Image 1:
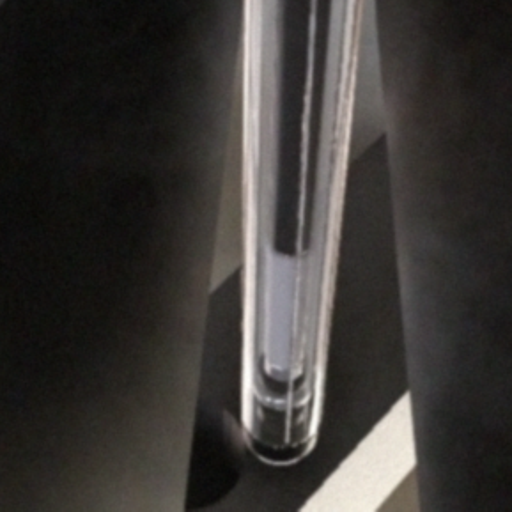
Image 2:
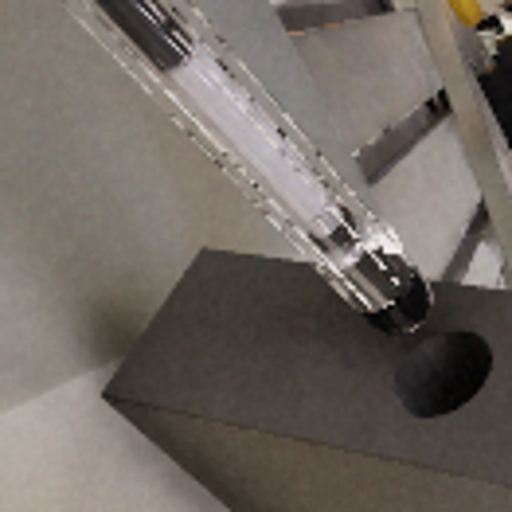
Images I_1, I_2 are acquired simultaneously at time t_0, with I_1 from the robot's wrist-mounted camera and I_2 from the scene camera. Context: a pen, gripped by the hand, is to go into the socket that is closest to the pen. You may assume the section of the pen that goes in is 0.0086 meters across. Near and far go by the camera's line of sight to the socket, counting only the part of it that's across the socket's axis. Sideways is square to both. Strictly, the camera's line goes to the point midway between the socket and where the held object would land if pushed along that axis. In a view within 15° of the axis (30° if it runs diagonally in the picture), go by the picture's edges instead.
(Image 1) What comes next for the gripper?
Tilt the pen's rear end 5° towards the camera, pivoting on its leading end. Shift the pen 10 mm left and 2 mm towards the camera. Then slide it straight in.

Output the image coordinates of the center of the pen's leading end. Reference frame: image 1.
(280, 433)

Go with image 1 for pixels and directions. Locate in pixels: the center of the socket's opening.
(188, 452)

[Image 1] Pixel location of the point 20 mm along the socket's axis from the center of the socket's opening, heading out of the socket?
(185, 372)

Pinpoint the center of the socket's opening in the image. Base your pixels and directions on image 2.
(442, 373)

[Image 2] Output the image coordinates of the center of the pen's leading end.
(407, 311)

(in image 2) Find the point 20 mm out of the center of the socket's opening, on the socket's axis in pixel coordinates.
(344, 242)

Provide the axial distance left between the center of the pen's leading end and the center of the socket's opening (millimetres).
2 mm

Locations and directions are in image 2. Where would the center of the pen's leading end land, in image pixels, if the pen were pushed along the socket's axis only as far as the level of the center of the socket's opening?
(414, 321)

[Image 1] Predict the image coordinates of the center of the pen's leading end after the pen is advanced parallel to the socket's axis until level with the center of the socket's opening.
(279, 440)

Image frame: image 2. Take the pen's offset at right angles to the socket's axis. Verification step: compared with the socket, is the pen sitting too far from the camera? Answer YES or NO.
YES
